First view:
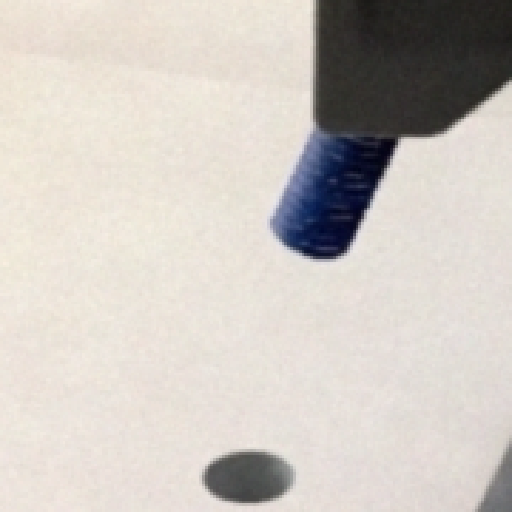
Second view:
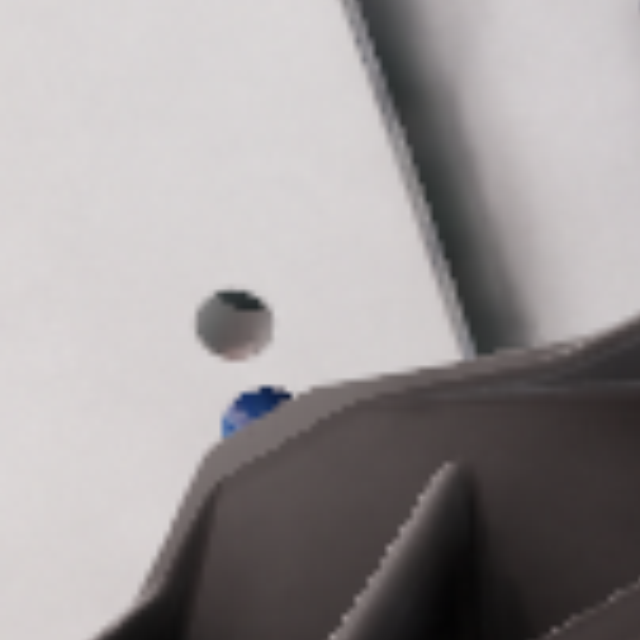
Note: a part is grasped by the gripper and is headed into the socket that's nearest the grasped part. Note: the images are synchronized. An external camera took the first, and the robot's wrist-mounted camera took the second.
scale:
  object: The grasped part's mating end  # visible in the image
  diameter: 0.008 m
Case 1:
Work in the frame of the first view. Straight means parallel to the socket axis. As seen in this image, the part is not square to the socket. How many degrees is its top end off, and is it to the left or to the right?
22 degrees, to the right
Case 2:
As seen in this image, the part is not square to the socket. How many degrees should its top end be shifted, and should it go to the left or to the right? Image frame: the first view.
22 degrees, to the left
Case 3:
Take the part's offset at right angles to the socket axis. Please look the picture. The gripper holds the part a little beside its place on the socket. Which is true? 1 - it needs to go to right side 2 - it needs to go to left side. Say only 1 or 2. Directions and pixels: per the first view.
2
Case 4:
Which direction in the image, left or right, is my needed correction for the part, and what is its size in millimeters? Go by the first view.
Left, 7 mm
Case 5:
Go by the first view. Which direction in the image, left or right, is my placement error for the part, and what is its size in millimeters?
Right, 7 mm
